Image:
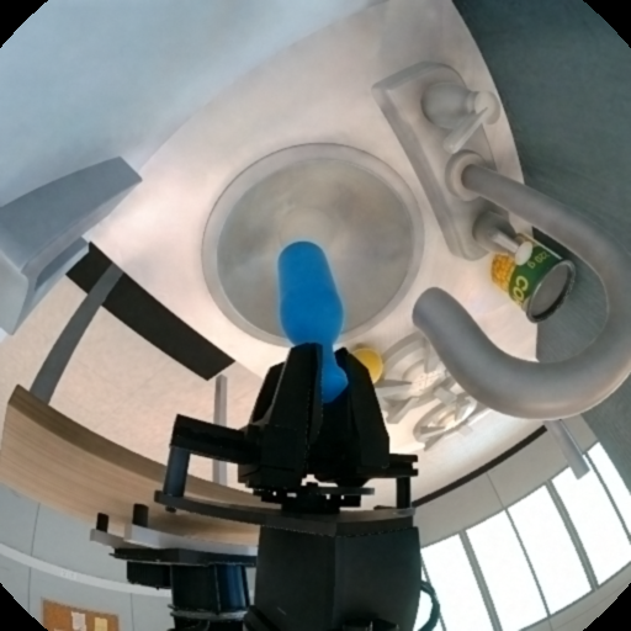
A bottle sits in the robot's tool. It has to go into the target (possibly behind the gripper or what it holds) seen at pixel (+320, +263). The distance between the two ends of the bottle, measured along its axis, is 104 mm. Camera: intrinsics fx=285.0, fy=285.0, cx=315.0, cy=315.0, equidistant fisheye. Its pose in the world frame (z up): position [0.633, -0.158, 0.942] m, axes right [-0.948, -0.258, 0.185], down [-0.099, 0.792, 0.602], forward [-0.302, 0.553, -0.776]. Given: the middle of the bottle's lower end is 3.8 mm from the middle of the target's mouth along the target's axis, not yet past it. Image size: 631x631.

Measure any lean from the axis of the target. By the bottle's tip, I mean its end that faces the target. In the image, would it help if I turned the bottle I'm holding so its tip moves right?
No

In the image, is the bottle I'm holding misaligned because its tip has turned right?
Yes

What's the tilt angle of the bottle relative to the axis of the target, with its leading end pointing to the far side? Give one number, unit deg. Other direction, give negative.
2

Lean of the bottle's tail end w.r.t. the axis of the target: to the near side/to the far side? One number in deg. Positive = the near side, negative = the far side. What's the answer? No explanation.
2

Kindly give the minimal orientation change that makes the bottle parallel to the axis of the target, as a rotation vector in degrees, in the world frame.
[0, -4, 0]

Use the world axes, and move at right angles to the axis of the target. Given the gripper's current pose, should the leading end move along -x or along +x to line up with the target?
-x

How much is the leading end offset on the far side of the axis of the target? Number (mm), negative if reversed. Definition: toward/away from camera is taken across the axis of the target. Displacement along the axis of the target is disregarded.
-7.5

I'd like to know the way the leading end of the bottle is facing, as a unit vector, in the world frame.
[-0.07, 0.00, -1.00]
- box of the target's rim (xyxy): [216, 160, 413, 340]
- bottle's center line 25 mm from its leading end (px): (305, 281)
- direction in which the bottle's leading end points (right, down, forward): [-0.12, -0.59, 0.80]
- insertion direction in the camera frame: [-0.18, -0.60, 0.78]
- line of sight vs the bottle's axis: 26°
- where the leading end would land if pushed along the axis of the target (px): (301, 260)
